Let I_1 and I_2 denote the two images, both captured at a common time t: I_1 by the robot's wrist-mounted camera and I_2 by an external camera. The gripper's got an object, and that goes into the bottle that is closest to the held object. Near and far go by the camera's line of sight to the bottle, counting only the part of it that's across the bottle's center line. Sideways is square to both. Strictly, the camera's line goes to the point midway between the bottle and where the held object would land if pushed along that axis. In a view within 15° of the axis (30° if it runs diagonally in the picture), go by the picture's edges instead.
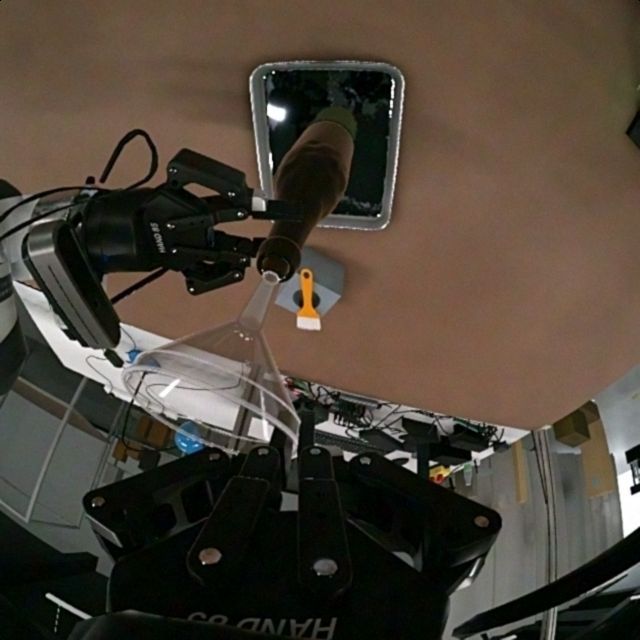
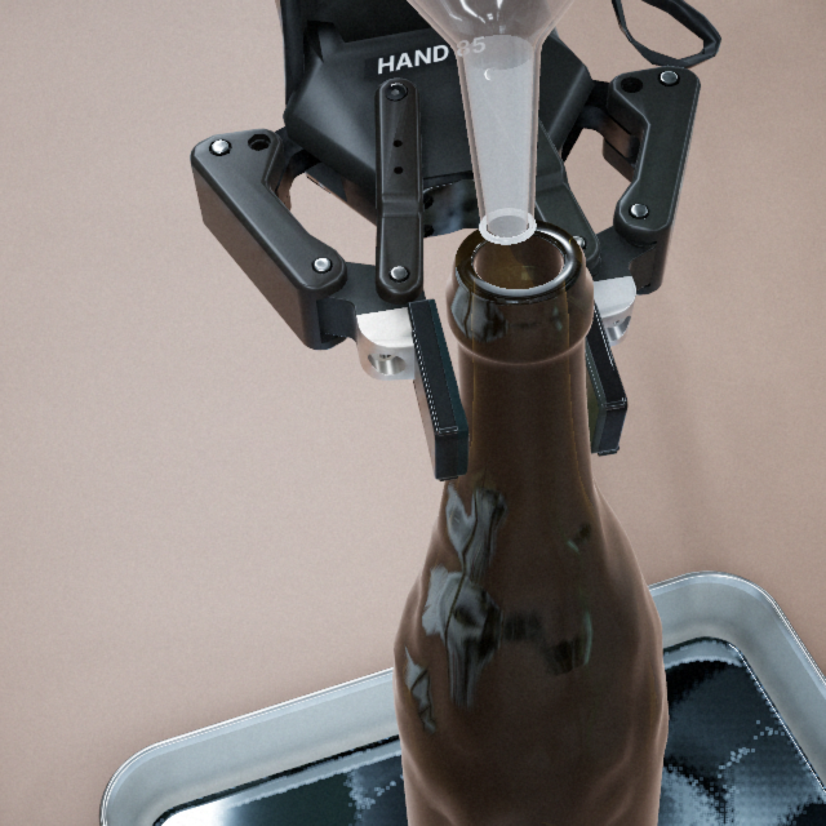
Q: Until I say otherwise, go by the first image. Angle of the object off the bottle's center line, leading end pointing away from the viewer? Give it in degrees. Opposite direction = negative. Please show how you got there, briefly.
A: If it were straight, the object would be seen about 44° from end-on
It's seen about 46° from end-on
Its tail end leans 46 - 44 = 2° away from the viewer, so its leading end points toward the viewer
=> -2
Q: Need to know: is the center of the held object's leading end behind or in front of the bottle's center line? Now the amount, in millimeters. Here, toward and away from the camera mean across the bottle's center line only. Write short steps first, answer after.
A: The first image: leading end at [271, 277], bottle at [274, 268]
The second image: leading end at [507, 229], bottle at [518, 258]
Let g be the gap along the axis, d the offset away from the first image's camera, and s the offset to the right in the first image
s ≈ -0.2 mm
In the first image it looks 6.9 mm out along the axis: 0.67 g + 0.74 d = 6.9
In the second image it looks -2.2 mm across the axis (right is positive): -1.0 d - 0.03 s = -2.2
Solving: g = 7.9 mm, d = 2.2 mm
=> Behind, 2.2 mm
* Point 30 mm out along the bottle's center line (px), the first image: [263, 297]
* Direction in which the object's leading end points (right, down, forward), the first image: [0.21, -0.74, 0.64]
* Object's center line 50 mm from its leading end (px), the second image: [496, 18]
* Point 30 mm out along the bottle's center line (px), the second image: [516, 145]
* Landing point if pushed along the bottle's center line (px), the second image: [508, 257]
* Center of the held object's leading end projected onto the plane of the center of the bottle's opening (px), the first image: [273, 270]
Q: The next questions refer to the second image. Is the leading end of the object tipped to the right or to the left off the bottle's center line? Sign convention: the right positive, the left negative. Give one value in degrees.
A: 1
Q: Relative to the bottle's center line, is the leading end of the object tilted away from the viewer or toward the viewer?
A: Toward
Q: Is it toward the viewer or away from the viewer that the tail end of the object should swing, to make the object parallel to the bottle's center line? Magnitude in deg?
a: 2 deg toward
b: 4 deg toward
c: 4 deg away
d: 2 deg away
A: b
